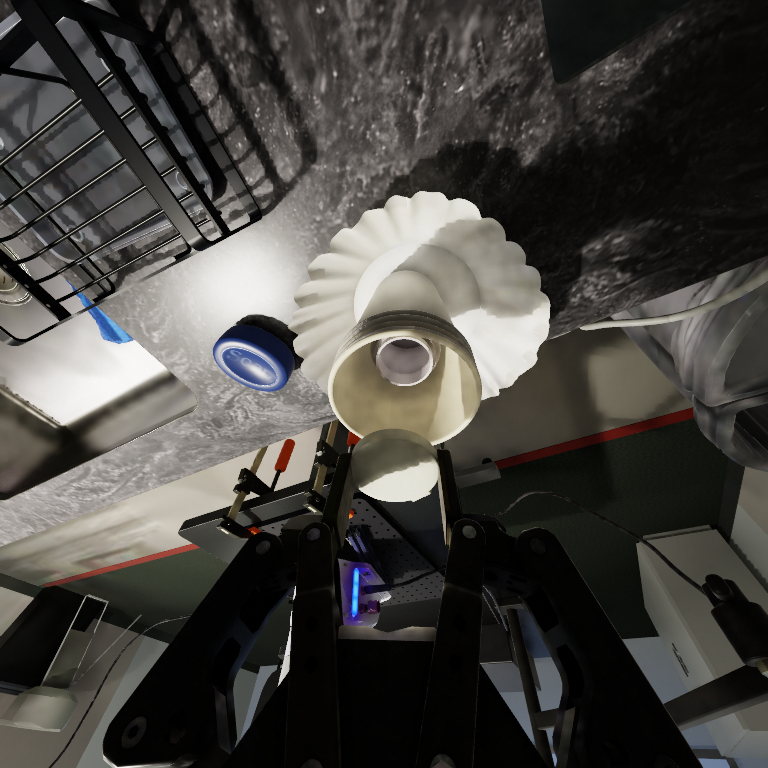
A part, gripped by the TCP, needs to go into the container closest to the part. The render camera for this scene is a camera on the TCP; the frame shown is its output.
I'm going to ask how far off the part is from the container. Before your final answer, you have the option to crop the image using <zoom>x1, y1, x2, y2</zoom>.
<zoom>290, 260, 540, 510</zoom>
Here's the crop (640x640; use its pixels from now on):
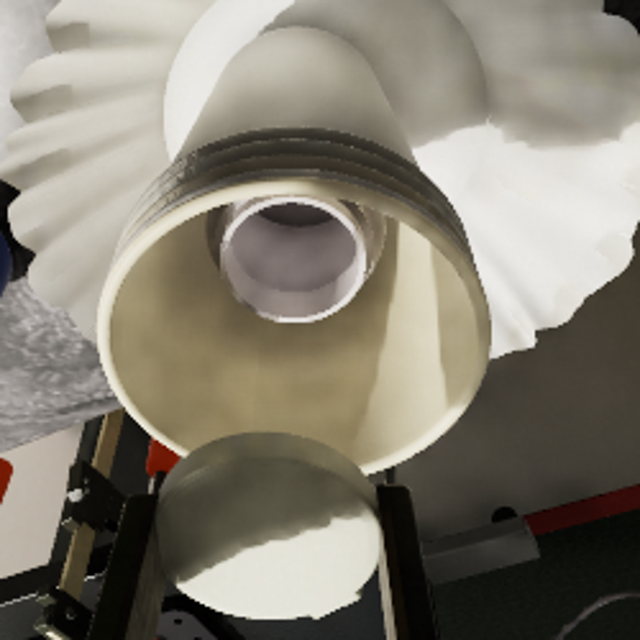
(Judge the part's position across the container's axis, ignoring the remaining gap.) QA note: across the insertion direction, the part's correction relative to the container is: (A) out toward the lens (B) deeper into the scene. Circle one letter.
A
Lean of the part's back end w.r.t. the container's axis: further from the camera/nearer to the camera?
Nearer
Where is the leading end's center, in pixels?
(267, 516)
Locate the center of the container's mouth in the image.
(290, 355)
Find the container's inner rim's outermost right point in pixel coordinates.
(474, 358)
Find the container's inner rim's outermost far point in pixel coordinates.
(286, 477)
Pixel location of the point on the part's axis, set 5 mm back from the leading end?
(266, 535)
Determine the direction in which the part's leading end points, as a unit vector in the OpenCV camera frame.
[0.05, -0.53, 0.85]
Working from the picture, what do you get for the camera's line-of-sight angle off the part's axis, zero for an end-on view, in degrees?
46
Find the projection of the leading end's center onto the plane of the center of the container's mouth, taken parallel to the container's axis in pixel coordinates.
(270, 396)
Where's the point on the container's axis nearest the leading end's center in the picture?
(289, 473)
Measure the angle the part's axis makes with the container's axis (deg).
6
